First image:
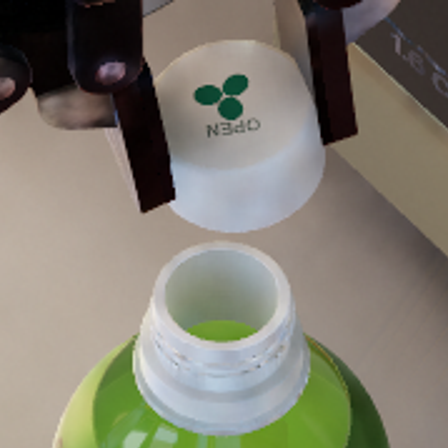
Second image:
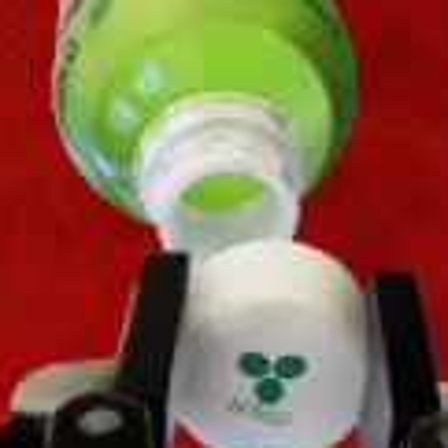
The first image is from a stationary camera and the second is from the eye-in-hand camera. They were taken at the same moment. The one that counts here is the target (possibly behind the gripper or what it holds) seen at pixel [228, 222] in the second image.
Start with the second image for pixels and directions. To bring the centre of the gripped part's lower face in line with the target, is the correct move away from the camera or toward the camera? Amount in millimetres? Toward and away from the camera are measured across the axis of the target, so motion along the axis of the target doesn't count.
Away, 1 mm

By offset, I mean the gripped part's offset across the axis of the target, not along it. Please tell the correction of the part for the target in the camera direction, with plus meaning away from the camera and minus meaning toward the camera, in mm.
+1 mm

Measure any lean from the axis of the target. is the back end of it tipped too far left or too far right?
left

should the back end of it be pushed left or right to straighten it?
right
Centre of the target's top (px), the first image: (221, 295)
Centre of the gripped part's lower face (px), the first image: (240, 165)
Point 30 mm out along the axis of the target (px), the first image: (222, 192)
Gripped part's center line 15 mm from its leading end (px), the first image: (230, 113)
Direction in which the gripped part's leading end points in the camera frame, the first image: [0.14, 0.52, 0.84]
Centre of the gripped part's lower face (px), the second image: (271, 319)
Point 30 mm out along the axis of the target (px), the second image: (242, 316)
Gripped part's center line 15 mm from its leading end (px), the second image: (270, 376)
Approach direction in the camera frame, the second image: [-0.18, -0.43, 0.88]
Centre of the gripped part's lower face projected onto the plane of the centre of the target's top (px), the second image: (251, 213)
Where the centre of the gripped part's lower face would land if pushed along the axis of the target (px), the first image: (238, 280)
